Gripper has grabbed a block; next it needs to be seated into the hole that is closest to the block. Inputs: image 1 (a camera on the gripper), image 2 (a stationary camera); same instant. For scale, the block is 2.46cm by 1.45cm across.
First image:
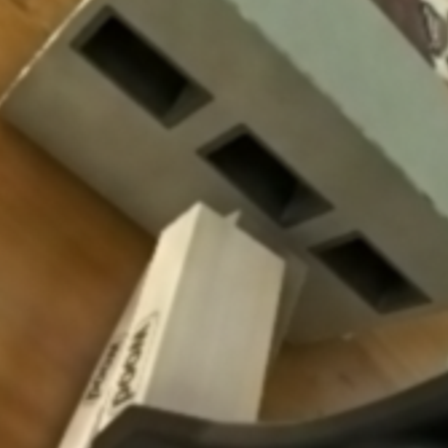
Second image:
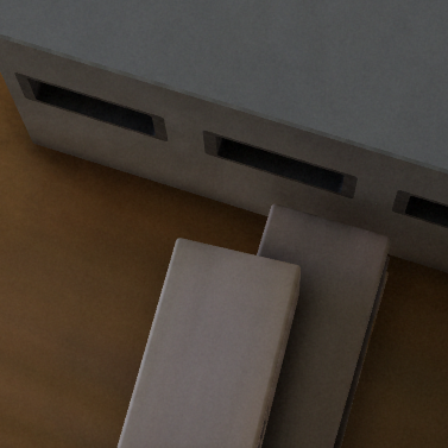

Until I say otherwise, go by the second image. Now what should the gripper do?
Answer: Tilt the block's tail end 3° to the left and 12° away from the viewer, pivoting on its leading end. Turn it 3° clockwise, as seen from its tail end. Shift the block 1 mm to the right and 1 mm toward the viewer. Then push it straight in.
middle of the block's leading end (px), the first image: [224, 245]
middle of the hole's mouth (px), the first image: [264, 179]
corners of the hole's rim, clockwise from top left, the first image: [205, 156], [246, 131], [324, 203], [280, 222]
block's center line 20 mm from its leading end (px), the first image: [205, 318]
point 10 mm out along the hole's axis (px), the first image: [249, 211]
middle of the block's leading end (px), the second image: [238, 264]
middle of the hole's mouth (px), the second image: [279, 165]
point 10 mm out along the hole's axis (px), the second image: [263, 212]
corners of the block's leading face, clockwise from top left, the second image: [176, 235], [301, 264], [299, 293], [178, 264]
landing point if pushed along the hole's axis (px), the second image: [271, 163]
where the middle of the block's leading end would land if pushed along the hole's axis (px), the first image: [257, 176]
